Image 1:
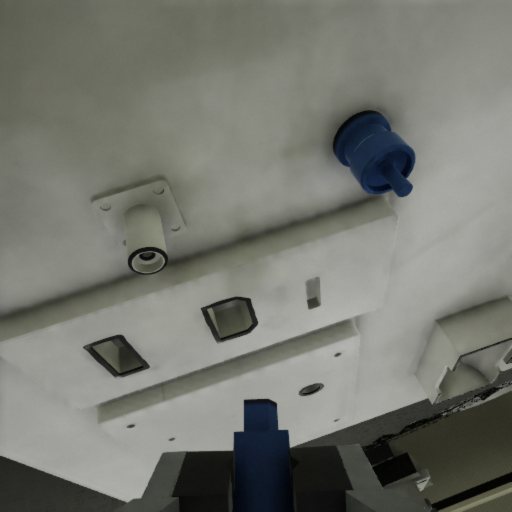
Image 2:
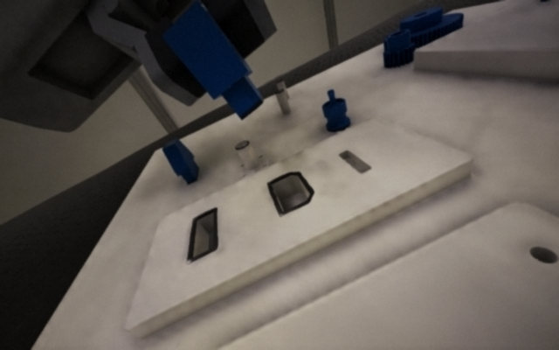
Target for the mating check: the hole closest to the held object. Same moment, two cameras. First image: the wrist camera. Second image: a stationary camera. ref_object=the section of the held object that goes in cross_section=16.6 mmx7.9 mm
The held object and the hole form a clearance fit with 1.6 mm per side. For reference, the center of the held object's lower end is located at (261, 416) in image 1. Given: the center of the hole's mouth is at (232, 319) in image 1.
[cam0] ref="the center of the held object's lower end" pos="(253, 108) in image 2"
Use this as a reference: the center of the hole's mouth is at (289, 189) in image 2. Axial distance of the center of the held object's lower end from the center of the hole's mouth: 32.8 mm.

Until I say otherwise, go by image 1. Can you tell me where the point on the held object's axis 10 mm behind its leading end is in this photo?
(262, 457)
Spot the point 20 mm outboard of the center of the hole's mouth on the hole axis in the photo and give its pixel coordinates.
(248, 377)
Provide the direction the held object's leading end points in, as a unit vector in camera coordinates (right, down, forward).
[-0.02, -0.64, 0.77]
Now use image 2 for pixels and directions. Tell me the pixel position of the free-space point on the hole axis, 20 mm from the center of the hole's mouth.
(270, 147)
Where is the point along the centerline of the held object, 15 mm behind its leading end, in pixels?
(222, 65)
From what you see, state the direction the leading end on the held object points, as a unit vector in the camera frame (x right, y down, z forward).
[0.59, 0.72, 0.37]
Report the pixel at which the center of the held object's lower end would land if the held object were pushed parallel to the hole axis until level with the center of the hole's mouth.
(287, 183)
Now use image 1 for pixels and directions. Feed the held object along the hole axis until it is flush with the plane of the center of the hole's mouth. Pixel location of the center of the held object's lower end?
(230, 311)
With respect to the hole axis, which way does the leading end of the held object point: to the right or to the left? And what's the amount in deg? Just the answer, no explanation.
14° right
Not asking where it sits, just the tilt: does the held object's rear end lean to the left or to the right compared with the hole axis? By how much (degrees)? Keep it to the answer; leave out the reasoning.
14° left
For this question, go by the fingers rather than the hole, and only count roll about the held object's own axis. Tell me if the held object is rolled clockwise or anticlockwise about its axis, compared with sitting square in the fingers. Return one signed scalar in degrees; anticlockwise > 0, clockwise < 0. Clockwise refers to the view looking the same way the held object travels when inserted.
0
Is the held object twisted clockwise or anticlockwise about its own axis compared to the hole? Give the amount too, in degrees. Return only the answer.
8° clockwise
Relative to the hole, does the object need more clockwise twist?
No.
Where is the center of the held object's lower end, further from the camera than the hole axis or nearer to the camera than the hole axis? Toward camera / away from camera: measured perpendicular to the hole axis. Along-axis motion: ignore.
nearer
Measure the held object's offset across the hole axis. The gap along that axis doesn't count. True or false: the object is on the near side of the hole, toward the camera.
True
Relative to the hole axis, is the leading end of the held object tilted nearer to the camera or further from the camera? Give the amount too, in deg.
10° further
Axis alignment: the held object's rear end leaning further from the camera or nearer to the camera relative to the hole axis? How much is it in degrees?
10° nearer
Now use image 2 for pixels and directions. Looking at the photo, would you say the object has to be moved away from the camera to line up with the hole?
No
